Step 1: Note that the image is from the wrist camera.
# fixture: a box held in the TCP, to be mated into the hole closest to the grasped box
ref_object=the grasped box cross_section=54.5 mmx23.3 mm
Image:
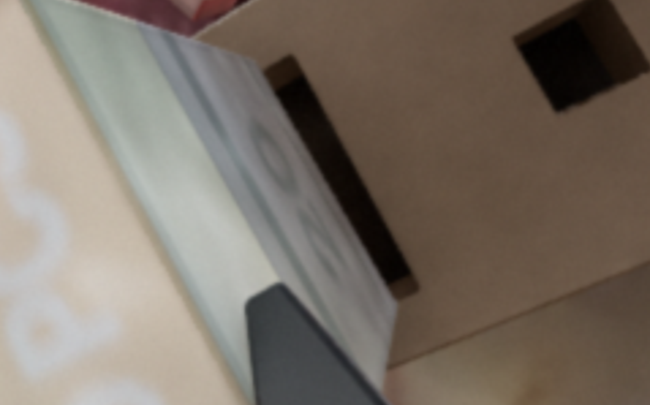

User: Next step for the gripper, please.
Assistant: Tilt the box's rear end 2° toward the top of the picture, pivoting on its leading end. Move the box 3 mm to the right and 2 mm toward the top of the picture. Then slide it straight in.
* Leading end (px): (272, 209)
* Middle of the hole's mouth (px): (303, 195)
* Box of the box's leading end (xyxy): [157, 57, 399, 358]
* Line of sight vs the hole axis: 11°
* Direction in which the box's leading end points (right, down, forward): [0.34, -0.07, 0.94]
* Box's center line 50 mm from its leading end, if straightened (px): (188, 238)
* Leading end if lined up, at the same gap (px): (290, 199)
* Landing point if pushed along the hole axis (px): (287, 204)
